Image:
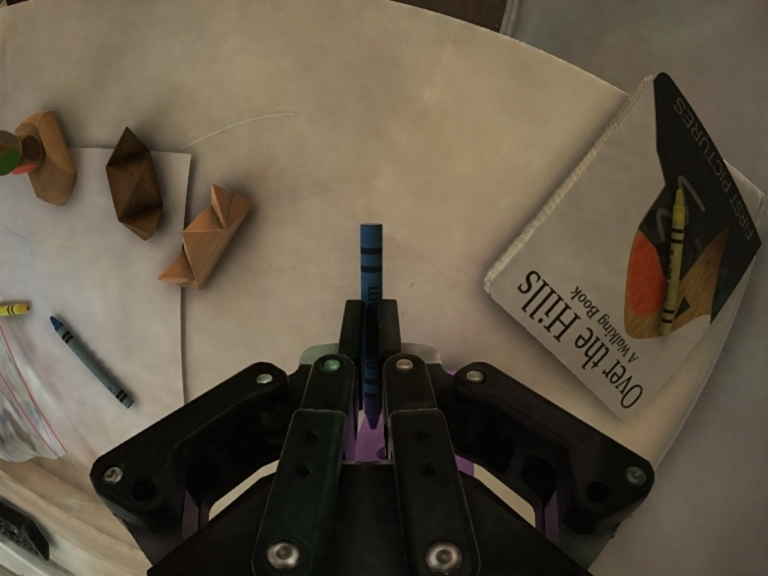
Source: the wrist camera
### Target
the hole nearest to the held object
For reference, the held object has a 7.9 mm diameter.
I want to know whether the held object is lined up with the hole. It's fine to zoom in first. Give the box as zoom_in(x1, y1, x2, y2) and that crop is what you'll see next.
zoom_in(310, 350, 430, 470)
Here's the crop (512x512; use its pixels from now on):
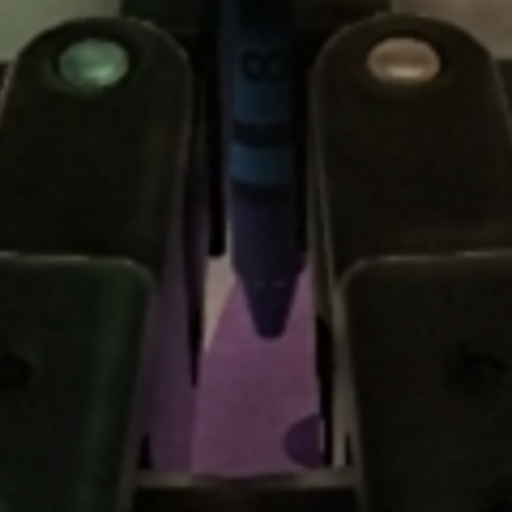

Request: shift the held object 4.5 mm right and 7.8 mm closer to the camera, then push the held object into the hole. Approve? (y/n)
No. Swing the held object's rear end 5.1° left, pivoting on its leading end. Then make that move, and slide it straight in.
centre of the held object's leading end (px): [270, 336]
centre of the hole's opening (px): [327, 440]
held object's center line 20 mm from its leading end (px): [267, 168]
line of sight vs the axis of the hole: 49.0°
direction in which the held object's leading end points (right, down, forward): [0.00, 0.97, 0.26]
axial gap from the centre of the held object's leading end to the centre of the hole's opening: 8.3 mm
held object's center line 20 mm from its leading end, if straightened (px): [249, 171]
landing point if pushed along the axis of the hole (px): [278, 397]
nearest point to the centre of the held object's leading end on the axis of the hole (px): [320, 378]
